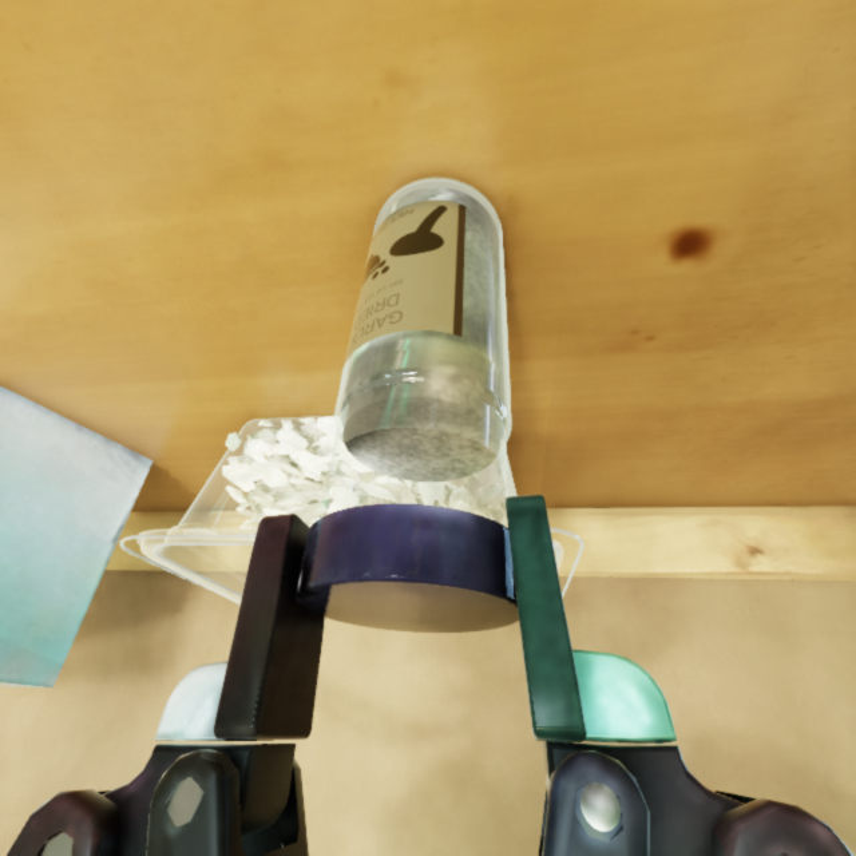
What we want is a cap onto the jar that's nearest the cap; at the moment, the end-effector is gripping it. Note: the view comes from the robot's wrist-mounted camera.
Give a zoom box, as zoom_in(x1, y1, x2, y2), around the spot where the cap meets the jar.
zoom_in(270, 320, 640, 690)
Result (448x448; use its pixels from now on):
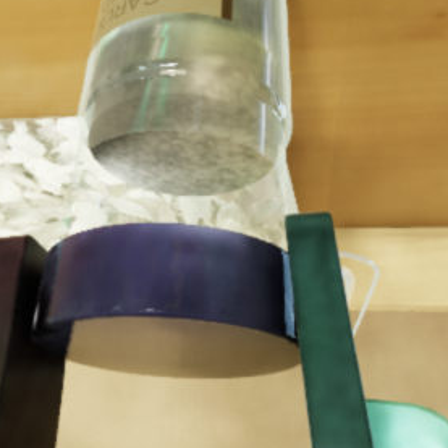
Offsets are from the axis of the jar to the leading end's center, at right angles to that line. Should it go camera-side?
Yes.
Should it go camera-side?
Yes.
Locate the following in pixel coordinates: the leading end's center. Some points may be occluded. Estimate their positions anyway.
(175, 275)
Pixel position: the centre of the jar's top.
(182, 152)
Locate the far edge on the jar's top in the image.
(179, 196)
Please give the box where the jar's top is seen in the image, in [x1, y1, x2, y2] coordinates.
[87, 93, 279, 196]
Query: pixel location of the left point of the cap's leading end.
(47, 265)
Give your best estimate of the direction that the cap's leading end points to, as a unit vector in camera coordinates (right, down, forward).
[0.05, -0.83, 0.55]
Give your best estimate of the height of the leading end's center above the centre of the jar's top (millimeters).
23.3 mm
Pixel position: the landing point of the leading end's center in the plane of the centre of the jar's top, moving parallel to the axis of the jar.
(184, 160)
